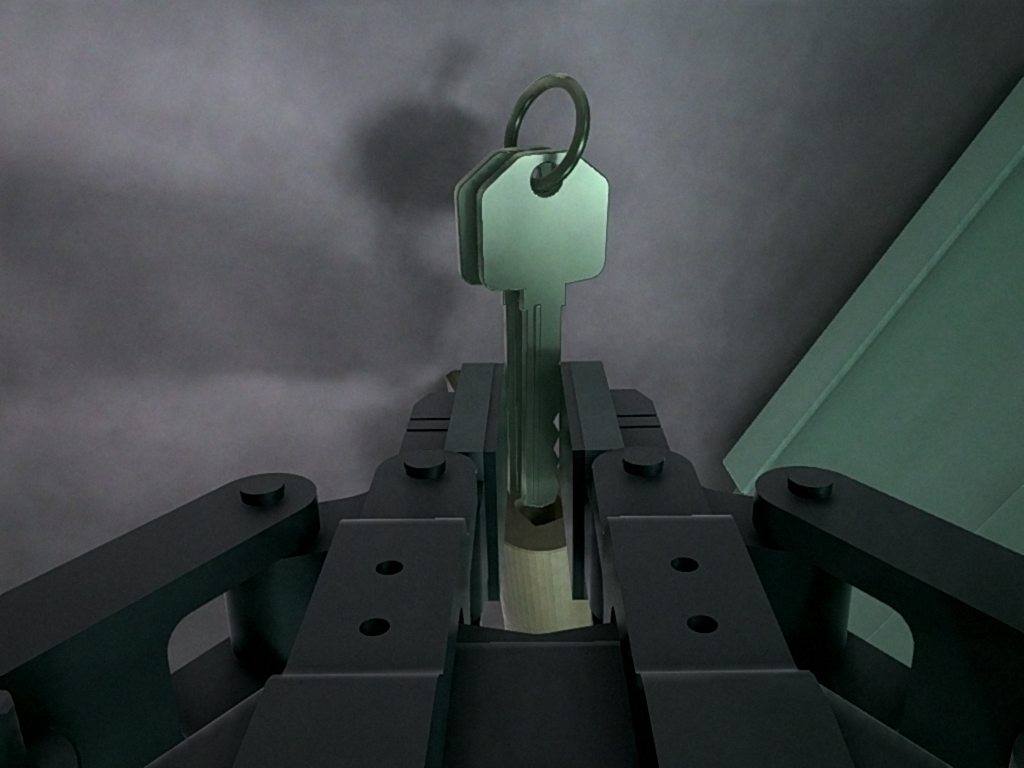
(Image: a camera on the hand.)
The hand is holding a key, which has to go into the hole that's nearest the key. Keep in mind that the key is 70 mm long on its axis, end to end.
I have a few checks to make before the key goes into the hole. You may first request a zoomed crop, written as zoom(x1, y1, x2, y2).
zoom(410, 330, 650, 570)
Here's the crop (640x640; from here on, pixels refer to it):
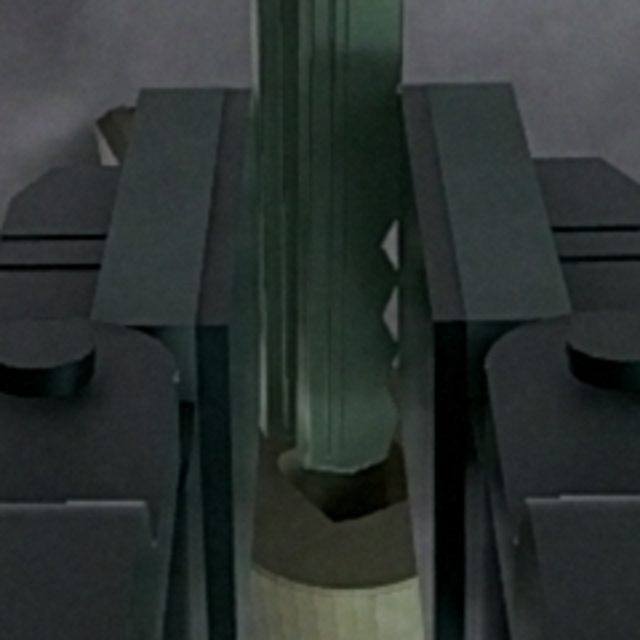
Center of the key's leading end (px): (323, 451)
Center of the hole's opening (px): (354, 472)
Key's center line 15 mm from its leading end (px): (323, 247)
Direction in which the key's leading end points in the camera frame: [0.01, 0.89, 0.45]
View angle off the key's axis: 56 degrees
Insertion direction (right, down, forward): [0.08, 0.73, 0.68]
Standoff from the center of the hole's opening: 0.0021 m
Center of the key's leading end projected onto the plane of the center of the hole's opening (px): (326, 472)
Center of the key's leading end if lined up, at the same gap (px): (352, 450)
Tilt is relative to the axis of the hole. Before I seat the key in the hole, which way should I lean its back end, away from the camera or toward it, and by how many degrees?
Toward the camera, by 16 degrees.
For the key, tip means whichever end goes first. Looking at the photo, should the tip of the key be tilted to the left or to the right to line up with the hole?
To the right.
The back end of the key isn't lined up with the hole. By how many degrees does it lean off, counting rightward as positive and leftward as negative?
+5°
